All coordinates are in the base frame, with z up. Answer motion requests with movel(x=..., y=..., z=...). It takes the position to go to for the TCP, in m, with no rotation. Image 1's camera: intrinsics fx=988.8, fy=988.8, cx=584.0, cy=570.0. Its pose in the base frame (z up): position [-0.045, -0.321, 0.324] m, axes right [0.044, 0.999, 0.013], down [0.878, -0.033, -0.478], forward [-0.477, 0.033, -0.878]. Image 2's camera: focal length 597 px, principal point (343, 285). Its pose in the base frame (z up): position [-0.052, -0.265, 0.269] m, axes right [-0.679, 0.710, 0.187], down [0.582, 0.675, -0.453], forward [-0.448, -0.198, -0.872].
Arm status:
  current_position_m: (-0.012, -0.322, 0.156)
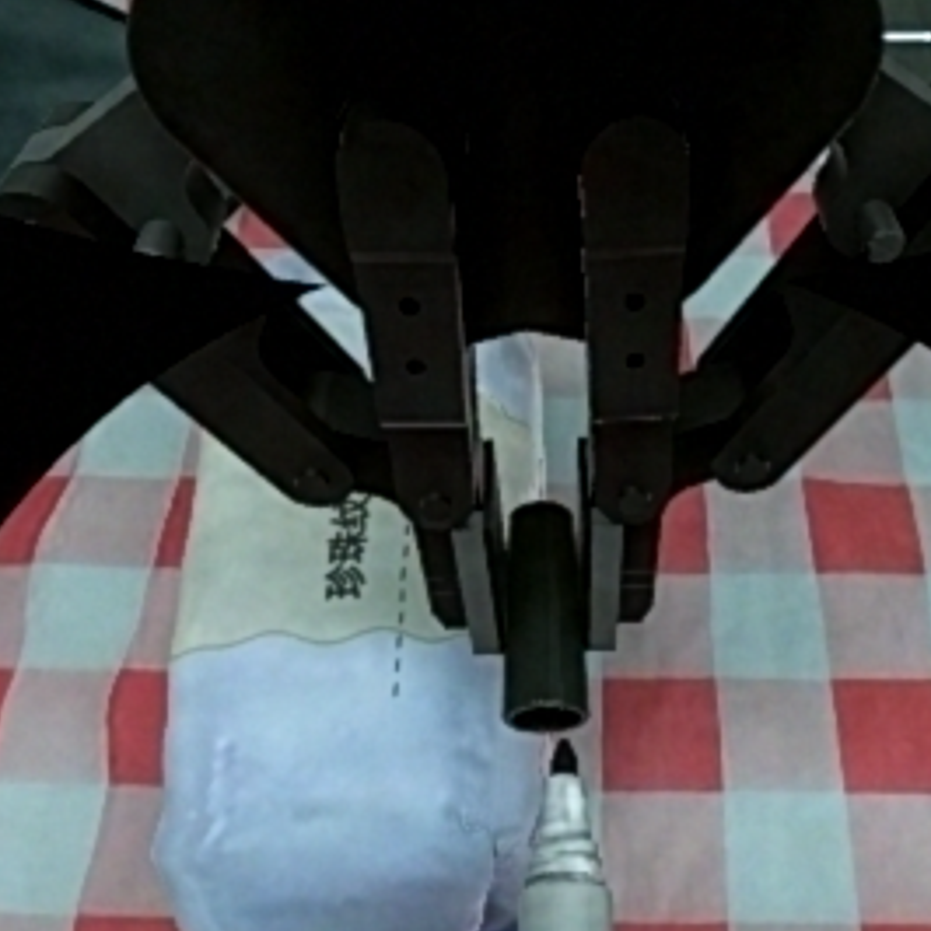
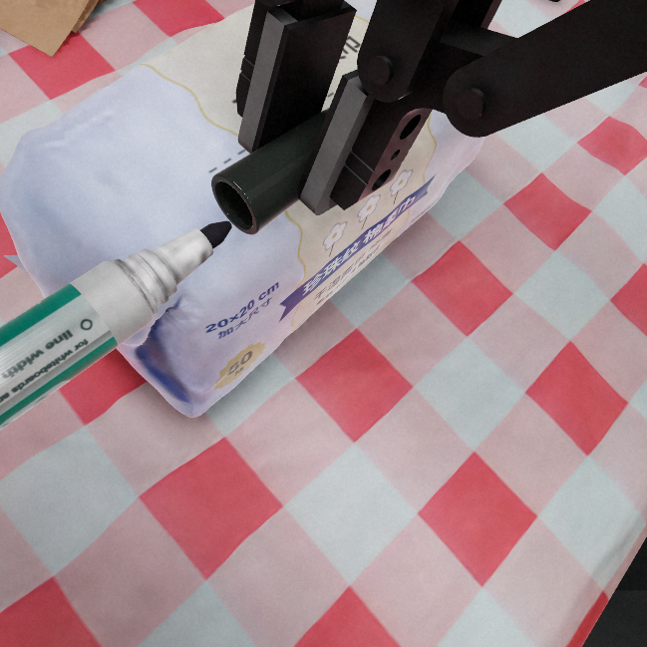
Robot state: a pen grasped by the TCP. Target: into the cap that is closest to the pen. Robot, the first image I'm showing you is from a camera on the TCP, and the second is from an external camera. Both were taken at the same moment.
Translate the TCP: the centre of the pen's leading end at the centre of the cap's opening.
movel(x=-0.016, y=-0.325, z=0.156)
